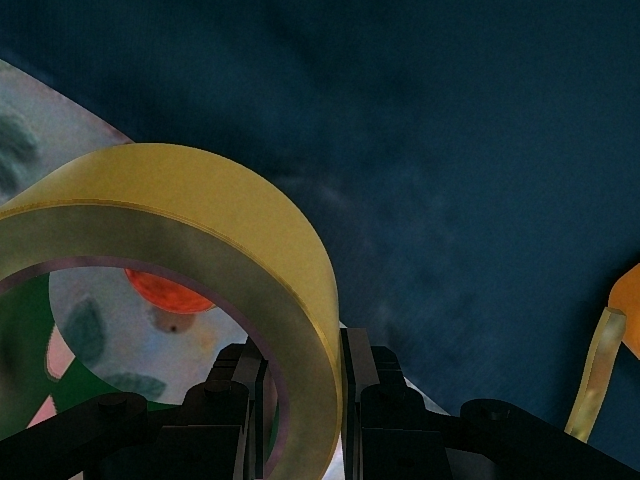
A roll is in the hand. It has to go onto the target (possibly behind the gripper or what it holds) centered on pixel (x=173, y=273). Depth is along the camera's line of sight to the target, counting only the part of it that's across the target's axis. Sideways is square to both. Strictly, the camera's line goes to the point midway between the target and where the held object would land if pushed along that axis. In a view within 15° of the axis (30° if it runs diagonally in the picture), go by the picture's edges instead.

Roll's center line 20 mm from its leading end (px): (152, 344)
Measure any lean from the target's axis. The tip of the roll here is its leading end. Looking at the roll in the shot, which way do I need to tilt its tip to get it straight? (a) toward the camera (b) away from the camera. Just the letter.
b
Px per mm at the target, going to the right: 3.0
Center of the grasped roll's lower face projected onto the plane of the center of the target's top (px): (182, 283)
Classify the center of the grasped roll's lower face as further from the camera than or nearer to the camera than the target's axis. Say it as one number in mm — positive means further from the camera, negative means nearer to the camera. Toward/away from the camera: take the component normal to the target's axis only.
+2
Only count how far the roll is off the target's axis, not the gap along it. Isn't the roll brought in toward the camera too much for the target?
No
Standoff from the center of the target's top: 18 mm
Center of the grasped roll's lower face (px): (170, 307)
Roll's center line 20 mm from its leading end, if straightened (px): (153, 340)
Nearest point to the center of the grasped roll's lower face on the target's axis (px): (160, 296)
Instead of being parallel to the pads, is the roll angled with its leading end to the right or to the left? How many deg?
0 degrees
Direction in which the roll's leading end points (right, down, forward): [0.01, -0.39, 0.92]
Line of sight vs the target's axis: 27 degrees
